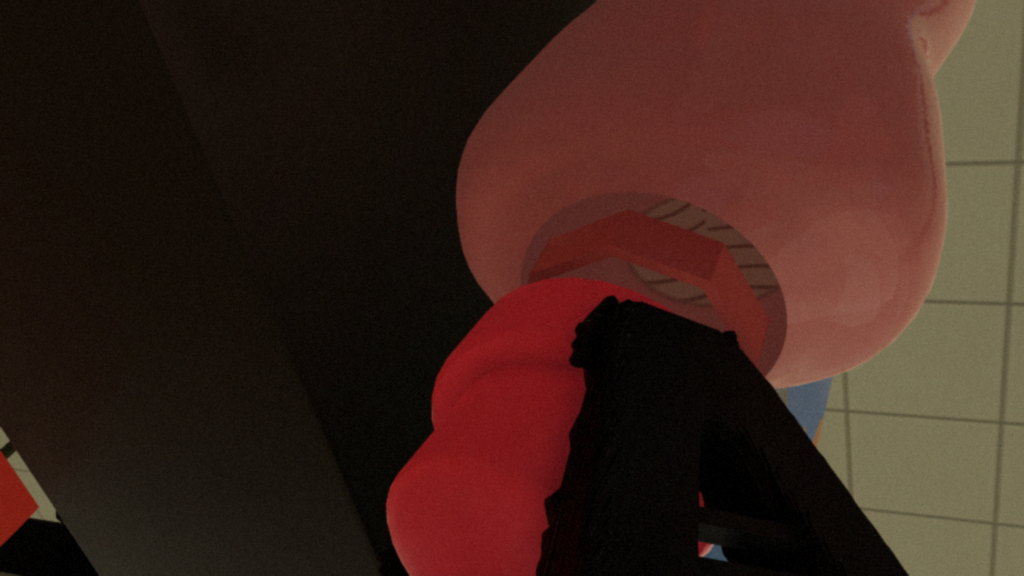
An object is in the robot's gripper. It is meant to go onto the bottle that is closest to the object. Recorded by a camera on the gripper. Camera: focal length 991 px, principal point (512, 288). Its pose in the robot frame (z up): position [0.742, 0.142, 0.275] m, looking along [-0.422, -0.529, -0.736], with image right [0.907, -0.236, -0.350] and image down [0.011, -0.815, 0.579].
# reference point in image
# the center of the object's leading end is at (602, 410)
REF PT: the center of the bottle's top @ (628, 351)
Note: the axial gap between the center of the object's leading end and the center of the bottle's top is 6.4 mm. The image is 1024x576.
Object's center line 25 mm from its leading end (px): (508, 556)
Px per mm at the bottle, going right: 8.3
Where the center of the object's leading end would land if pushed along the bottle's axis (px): (617, 375)
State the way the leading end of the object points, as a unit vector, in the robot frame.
[0.08, -0.09, -0.99]
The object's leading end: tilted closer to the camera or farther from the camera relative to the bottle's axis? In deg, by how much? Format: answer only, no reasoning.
Farther, 3 deg
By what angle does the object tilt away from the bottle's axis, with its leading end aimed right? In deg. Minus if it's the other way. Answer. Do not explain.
7
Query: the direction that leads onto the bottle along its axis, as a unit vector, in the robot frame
[0.00, 0.00, -1.00]
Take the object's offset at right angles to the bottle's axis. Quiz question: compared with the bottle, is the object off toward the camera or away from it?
Away from it
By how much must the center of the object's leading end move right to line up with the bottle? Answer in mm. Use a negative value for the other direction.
0
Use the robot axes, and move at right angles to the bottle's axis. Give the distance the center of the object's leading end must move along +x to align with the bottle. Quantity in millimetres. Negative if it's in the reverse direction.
2
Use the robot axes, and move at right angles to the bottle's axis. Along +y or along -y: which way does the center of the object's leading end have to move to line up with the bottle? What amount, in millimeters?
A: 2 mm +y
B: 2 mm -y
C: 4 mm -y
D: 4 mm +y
D
